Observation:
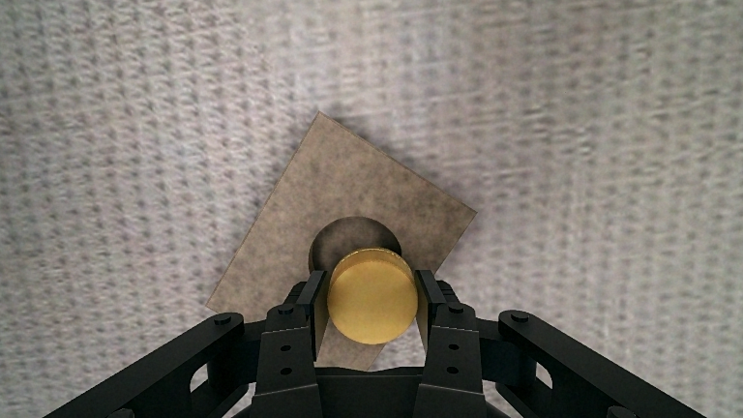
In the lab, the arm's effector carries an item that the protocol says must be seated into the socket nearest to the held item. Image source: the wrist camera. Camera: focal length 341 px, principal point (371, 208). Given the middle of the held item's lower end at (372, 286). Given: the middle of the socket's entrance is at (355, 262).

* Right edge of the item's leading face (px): (414, 288)
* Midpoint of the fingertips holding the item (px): (371, 295)
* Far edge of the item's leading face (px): (370, 325)
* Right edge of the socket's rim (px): (403, 265)
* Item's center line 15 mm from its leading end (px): (372, 301)
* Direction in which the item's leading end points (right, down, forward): [-0.01, -0.19, 0.98]
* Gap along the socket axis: 0.28 cm
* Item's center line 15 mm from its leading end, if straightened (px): (372, 300)
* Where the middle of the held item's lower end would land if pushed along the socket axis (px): (372, 284)
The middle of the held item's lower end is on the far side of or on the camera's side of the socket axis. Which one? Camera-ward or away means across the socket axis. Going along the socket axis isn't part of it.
Far side
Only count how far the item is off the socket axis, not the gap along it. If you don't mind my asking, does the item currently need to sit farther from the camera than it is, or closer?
closer
